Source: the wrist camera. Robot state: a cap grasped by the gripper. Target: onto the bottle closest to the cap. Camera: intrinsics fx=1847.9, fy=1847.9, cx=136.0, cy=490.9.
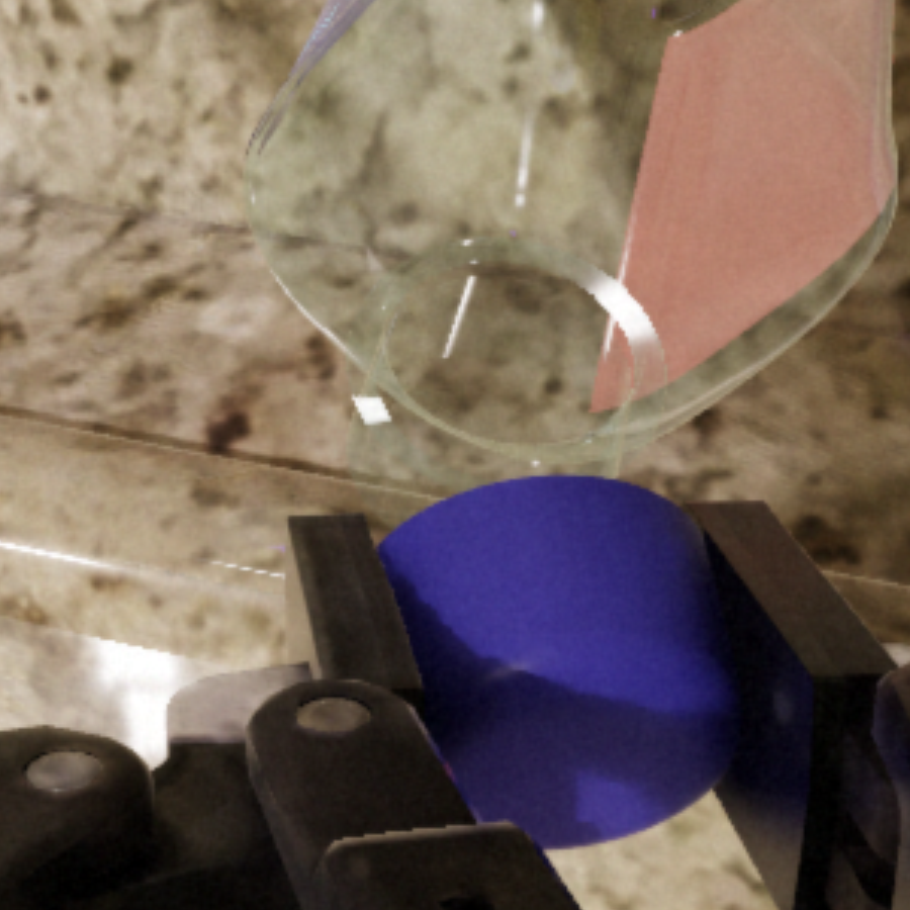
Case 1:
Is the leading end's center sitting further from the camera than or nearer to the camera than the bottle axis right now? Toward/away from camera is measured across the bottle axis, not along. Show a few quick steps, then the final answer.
Leading end at [528, 585], bottle at [478, 465]
Gap along the axis ≈ 12.7 mm
Pushed straight on, it lands at [548, 494]
Its miss has a component of 12.3 px further from the camera
Scale that way ≈ 8.07 px/mm
Offset = 12.3 / 8.07 = 1.5 mm
=> Further
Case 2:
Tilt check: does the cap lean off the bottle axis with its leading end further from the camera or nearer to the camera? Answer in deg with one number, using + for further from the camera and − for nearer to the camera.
-8
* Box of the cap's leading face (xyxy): [353, 471, 706, 683]
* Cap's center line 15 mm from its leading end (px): [556, 727]
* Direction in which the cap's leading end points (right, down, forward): [-0.02, -0.76, 0.64]
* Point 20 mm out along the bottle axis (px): [439, 609]
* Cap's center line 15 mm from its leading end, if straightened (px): [501, 705]
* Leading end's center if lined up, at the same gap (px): [454, 554]
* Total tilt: 20°
